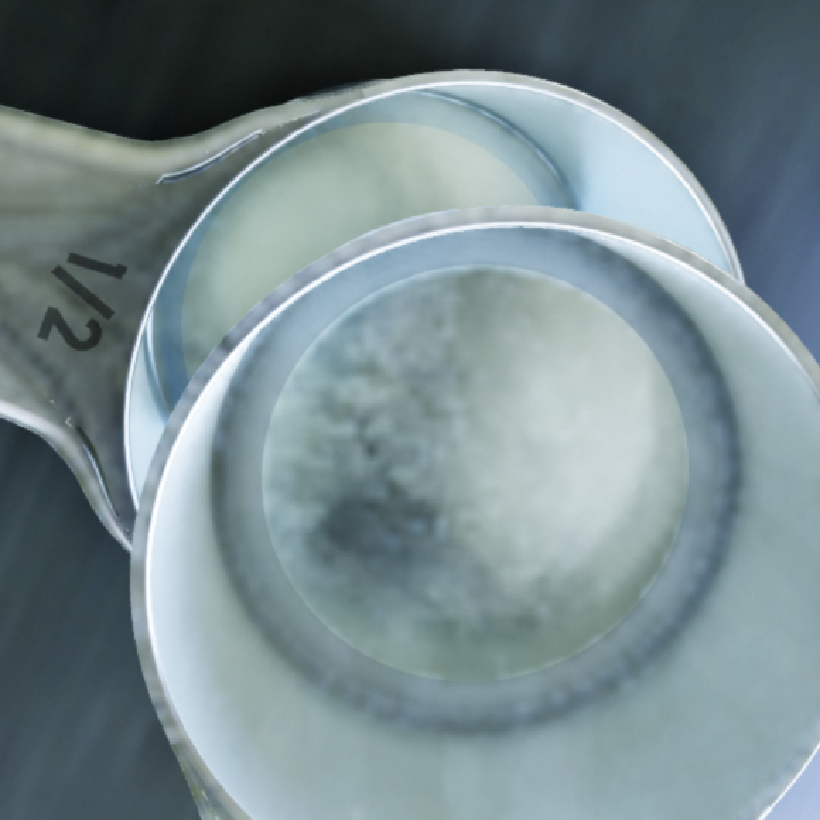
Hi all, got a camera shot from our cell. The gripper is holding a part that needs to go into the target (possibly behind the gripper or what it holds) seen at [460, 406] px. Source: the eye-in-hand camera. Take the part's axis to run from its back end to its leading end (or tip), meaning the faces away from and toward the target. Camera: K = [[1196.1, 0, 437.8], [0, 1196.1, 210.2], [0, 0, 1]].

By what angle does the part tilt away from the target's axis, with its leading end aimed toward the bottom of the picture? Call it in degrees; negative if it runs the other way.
6

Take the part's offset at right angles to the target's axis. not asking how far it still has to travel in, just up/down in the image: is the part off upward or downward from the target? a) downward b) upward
a

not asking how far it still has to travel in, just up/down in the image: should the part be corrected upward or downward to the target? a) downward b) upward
b

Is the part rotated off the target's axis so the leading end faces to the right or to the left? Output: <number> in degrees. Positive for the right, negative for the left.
13

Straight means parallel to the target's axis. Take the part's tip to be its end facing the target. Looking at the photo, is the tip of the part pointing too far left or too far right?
It's pointing too far right.

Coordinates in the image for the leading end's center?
(477, 474)

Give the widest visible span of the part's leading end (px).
536 px

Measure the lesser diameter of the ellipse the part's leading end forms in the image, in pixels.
514 px

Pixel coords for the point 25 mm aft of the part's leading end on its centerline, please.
(510, 576)

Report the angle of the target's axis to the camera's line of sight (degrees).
28°

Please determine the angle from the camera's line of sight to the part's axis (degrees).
19°

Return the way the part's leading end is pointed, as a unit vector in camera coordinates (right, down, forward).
[-0.07, -0.10, 0.99]

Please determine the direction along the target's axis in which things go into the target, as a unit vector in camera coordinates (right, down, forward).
[-0.30, -0.20, 0.93]

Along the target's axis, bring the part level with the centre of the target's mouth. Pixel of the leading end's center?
(442, 431)

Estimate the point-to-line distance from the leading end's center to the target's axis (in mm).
3.3 mm
